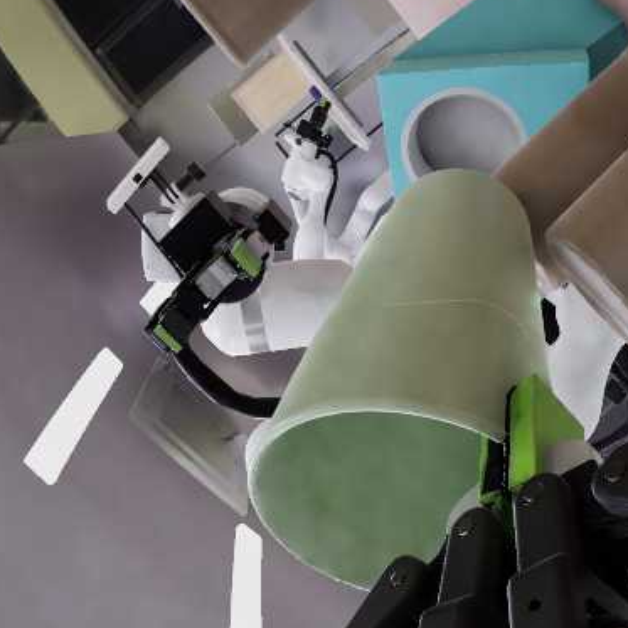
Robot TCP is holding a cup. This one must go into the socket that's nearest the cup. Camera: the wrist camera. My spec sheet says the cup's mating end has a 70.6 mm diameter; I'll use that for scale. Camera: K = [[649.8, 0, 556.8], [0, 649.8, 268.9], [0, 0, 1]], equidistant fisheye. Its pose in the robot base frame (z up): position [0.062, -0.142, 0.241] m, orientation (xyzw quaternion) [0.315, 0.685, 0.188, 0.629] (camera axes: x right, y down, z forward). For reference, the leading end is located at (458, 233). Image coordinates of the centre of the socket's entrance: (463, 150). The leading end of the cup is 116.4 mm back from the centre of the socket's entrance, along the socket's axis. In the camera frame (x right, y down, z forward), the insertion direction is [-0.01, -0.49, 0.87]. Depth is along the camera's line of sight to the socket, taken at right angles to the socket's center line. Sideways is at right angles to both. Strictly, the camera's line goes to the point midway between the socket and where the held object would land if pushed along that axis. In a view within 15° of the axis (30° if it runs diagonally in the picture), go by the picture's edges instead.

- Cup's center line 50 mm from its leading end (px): (446, 294)
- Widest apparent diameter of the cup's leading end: 142 px
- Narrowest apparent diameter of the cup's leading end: 124 px
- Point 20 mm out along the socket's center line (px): (459, 160)
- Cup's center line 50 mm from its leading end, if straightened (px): (443, 289)
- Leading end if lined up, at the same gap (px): (434, 232)
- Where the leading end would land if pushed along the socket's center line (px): (482, 151)
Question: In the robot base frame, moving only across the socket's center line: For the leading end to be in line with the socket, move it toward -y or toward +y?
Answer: -y
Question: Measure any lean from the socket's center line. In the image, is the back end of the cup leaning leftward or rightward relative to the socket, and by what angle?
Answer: Rightward, 2°
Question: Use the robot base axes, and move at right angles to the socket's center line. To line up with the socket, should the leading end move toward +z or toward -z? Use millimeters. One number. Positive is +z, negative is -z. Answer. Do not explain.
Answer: 8.1
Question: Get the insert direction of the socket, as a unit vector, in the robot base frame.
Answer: [0.76, -0.49, -0.43]
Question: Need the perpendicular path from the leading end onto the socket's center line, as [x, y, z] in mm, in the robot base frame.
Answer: [-0.6, -8.1, 8.1]
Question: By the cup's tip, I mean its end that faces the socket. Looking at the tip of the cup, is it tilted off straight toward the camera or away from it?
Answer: Toward
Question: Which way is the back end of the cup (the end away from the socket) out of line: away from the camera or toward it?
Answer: Away from the camera
